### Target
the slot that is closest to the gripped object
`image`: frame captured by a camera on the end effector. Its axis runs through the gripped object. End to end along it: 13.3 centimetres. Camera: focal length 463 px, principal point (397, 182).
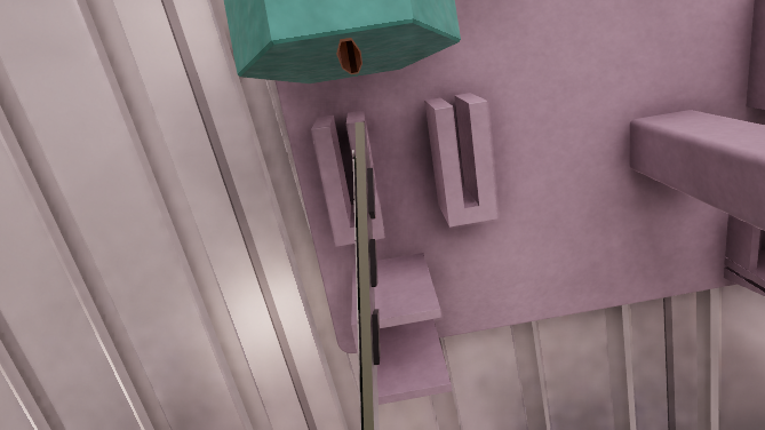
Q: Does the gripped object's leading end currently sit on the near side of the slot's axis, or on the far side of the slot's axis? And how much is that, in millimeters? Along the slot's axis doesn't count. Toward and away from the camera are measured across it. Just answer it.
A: near side, 6.9 mm

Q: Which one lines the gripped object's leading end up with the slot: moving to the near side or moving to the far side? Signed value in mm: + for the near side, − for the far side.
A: -6.9

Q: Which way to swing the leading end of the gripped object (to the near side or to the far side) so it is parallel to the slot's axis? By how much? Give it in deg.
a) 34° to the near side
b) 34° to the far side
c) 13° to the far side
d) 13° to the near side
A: d

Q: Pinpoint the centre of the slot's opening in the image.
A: (350, 59)

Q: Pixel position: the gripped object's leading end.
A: (364, 145)

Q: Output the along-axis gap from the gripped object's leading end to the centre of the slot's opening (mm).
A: 19.6 mm

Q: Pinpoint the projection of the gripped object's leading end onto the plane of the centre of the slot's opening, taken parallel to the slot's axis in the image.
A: (348, 52)
